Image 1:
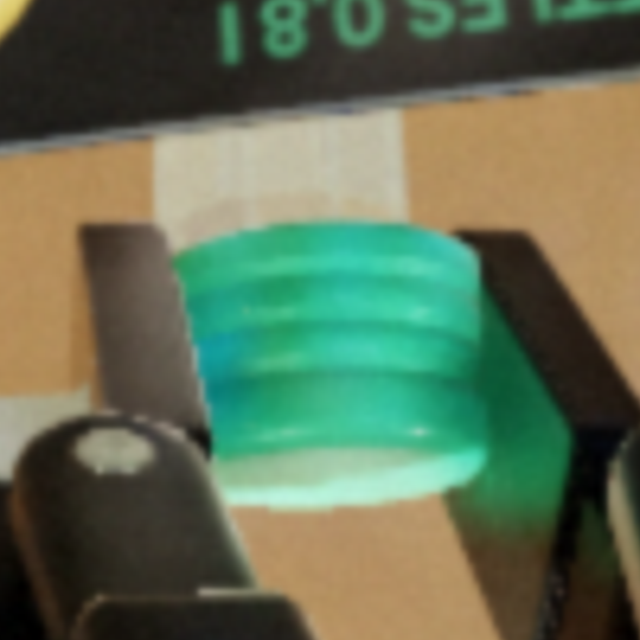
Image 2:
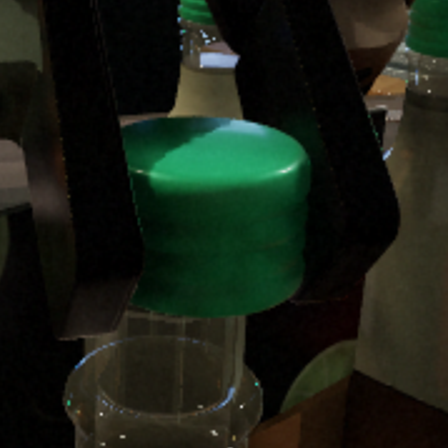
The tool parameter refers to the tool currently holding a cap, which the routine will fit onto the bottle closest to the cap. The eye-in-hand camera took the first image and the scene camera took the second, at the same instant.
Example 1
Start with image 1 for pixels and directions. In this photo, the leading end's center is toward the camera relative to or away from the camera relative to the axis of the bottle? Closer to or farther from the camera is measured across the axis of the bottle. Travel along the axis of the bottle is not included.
Away
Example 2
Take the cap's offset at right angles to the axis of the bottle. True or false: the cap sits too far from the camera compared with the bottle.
True
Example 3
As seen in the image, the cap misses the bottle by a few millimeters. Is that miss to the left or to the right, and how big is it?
To the right, 2.5 mm
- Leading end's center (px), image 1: (317, 267)
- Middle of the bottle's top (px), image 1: (284, 228)
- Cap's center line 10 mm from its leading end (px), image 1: (323, 391)
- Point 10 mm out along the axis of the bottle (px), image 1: (288, 352)
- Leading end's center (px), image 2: (197, 273)
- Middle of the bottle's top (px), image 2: (167, 285)
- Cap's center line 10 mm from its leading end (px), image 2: (201, 197)
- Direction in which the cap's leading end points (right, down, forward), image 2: [-0.03, 0.95, 0.30]
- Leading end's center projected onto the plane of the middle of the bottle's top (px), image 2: (196, 291)
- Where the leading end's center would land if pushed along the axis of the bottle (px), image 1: (316, 238)
